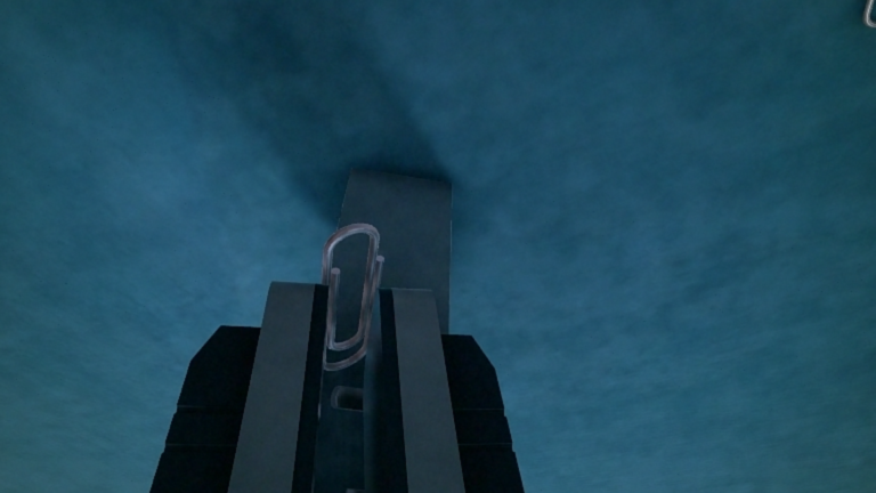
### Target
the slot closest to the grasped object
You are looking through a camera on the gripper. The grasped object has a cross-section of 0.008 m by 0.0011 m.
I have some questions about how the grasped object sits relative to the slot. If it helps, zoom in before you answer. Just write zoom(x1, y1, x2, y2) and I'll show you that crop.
zoom(220, 210, 470, 460)
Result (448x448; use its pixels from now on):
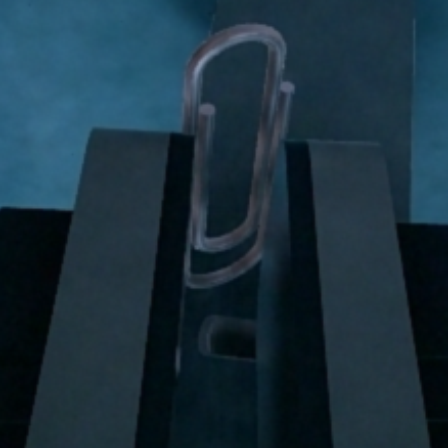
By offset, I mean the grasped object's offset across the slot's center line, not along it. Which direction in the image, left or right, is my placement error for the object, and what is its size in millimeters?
Left, 5 mm
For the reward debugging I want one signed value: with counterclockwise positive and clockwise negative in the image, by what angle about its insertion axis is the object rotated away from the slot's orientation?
32°
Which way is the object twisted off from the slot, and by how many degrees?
Counterclockwise, 32°
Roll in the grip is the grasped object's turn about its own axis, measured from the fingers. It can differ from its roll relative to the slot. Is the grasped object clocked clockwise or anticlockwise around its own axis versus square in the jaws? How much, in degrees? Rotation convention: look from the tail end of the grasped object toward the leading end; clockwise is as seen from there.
25 degrees anticlockwise
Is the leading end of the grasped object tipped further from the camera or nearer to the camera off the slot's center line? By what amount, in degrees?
1 degree nearer
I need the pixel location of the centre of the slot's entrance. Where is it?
(266, 341)
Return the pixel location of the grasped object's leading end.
(221, 280)
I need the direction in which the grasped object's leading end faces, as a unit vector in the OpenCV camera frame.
[-0.17, 0.71, 0.68]
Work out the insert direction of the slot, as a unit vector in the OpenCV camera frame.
[-0.17, 0.70, 0.69]
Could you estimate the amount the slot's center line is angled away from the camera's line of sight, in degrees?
29
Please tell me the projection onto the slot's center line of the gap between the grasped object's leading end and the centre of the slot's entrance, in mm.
10
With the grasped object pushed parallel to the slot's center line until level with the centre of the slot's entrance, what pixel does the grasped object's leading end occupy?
(215, 339)
